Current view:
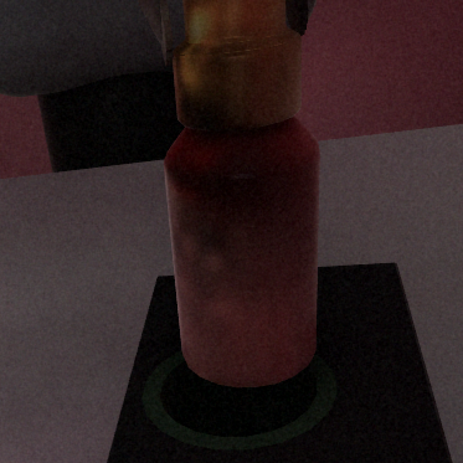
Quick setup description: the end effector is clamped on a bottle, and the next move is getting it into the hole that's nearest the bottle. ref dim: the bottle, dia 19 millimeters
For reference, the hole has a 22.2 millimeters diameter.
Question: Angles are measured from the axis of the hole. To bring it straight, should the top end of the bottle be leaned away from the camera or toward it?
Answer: Lean it 1.7 degrees toward the camera.
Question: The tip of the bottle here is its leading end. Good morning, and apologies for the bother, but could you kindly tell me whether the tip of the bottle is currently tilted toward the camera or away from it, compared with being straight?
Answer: Toward
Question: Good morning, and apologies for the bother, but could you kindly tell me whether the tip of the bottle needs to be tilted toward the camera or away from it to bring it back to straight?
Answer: Away
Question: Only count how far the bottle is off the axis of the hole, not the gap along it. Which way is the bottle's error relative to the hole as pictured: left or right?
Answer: Right
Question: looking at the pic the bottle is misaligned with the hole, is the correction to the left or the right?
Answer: to the left
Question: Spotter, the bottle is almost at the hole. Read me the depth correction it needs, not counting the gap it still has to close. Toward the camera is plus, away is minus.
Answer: +4.2 mm
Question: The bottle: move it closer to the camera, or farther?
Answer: Closer
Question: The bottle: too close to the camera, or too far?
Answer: Too far
